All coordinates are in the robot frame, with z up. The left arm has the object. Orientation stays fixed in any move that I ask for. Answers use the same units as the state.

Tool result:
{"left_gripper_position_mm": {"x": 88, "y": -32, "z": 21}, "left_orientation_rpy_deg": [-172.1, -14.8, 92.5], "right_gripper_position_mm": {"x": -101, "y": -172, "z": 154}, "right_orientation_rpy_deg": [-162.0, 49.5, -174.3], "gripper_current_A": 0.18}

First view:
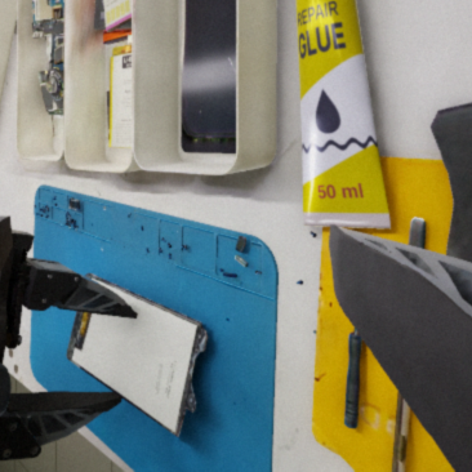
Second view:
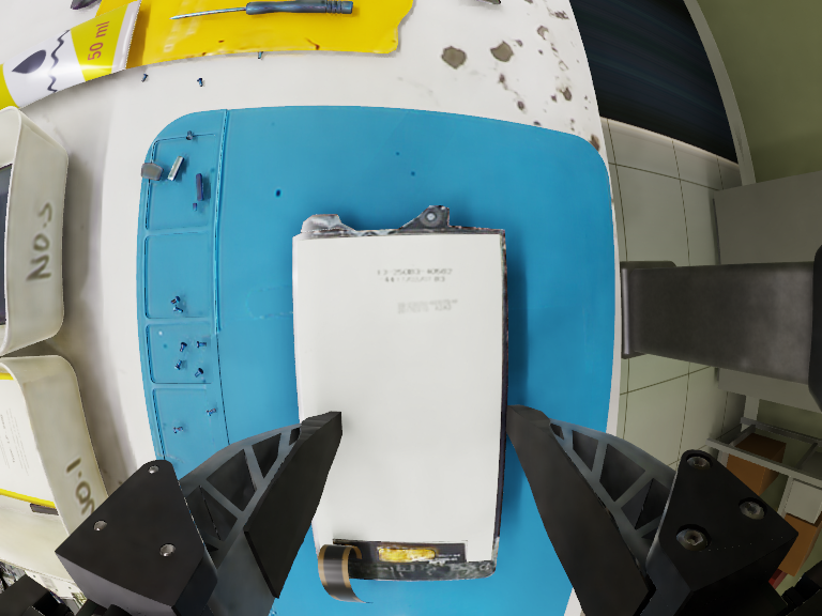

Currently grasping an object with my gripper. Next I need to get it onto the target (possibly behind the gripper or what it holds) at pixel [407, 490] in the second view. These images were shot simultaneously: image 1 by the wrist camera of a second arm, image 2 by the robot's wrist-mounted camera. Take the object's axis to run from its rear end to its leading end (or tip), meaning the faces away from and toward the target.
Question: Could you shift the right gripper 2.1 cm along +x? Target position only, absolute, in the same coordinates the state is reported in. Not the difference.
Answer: {"x": -80, "y": -172, "z": 154}
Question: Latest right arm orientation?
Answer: [-162.0, 49.5, -174.3]
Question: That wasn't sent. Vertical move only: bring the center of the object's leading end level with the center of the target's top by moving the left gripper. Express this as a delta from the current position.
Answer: {"x": 0, "y": 0, "z": -16}
